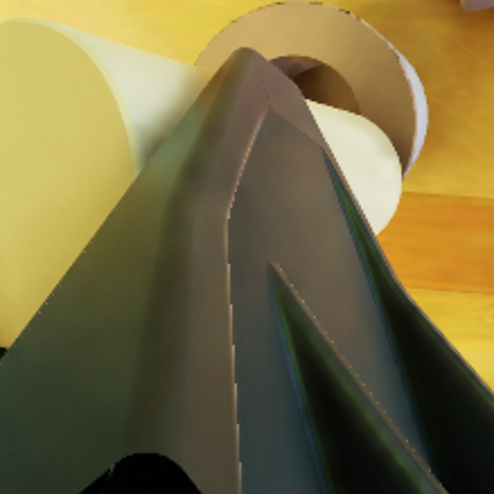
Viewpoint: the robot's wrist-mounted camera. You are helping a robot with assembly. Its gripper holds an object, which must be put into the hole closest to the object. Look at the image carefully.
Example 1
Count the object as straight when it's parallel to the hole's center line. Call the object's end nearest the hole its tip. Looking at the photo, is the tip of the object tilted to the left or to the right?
To the right.
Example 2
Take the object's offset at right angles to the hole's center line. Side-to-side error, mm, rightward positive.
9.9 mm
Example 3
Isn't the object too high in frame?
No
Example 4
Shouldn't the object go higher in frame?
Yes
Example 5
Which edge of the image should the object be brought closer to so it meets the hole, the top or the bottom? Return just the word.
top
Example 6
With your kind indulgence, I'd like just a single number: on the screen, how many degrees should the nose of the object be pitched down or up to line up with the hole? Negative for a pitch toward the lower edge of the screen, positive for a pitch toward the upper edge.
+5.6°
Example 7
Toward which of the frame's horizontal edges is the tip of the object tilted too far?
Toward the bottom edge
